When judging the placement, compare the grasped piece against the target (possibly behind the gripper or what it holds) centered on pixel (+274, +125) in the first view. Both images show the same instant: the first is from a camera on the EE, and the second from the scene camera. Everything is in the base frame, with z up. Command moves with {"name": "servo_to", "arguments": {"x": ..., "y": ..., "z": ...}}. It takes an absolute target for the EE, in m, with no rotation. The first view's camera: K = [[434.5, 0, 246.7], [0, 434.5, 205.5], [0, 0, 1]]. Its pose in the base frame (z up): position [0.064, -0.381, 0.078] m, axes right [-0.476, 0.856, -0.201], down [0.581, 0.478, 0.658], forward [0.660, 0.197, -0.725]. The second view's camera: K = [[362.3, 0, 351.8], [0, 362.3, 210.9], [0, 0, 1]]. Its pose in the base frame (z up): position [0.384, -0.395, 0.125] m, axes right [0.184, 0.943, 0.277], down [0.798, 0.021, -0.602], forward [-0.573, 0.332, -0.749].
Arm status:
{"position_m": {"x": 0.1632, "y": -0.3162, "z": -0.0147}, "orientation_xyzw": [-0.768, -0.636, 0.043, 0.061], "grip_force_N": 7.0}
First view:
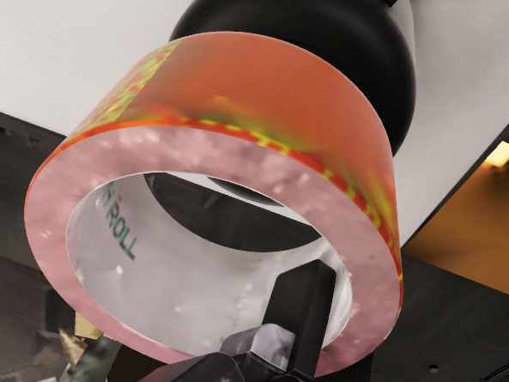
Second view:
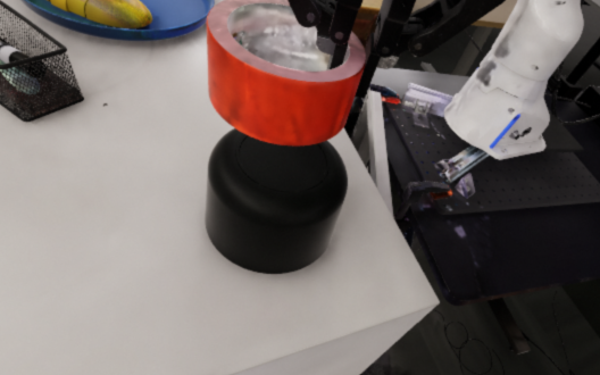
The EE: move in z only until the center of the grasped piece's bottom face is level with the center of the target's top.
{"name": "servo_to", "arguments": {"x": 0.1632, "y": -0.3162, "z": -0.0647}}
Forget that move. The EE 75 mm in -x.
{"name": "servo_to", "arguments": {"x": 0.0882, "y": -0.3162, "z": -0.0147}}
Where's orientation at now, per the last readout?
[-0.768, -0.636, 0.043, 0.061]
